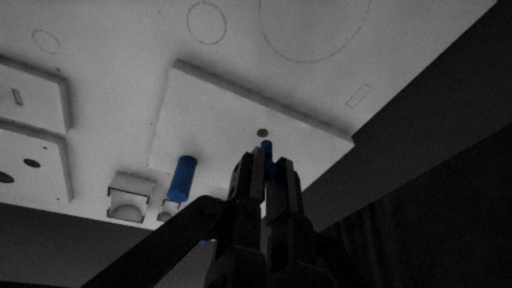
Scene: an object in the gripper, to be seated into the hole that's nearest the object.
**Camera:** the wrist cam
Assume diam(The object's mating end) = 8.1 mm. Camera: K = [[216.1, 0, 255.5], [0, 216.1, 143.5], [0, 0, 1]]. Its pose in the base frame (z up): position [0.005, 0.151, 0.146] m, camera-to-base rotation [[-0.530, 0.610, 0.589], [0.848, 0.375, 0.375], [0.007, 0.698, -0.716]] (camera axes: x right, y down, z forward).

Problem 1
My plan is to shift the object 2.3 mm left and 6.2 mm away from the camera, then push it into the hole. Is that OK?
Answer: No. Swing the object's rear end 3 degrees right, pivoting on its leading end. Then make that move, and guide it straight in.
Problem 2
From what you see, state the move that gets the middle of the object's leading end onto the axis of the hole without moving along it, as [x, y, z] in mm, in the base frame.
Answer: [6.4, 1.7, 0.0]
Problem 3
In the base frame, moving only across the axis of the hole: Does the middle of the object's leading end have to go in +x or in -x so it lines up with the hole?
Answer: +x
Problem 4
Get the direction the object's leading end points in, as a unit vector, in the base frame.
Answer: [-0.03, 0.04, -1.00]
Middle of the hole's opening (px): (262, 133)
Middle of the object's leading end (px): (266, 143)
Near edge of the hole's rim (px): (262, 128)
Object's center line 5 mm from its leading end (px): (266, 148)
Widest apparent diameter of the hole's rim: 12 px
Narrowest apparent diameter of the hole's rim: 9 px
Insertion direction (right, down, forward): [-0.01, -0.70, 0.72]
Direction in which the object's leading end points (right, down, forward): [0.04, -0.70, 0.71]
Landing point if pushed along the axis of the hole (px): (265, 127)
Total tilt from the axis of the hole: 3 degrees
